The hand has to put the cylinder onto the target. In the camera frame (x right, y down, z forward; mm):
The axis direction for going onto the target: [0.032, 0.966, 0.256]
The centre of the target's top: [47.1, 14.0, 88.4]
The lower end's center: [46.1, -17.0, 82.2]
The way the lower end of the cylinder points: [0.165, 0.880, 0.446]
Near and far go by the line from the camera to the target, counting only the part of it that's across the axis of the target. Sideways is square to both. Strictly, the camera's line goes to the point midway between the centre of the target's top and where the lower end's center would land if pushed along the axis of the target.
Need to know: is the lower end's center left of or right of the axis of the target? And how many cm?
0.09 cm left
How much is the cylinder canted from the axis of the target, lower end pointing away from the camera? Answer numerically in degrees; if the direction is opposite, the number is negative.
+14
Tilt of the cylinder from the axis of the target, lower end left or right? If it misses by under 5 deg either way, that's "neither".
neither
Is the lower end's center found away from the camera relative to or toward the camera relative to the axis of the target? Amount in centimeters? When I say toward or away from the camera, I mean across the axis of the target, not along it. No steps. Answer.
0.17 cm away
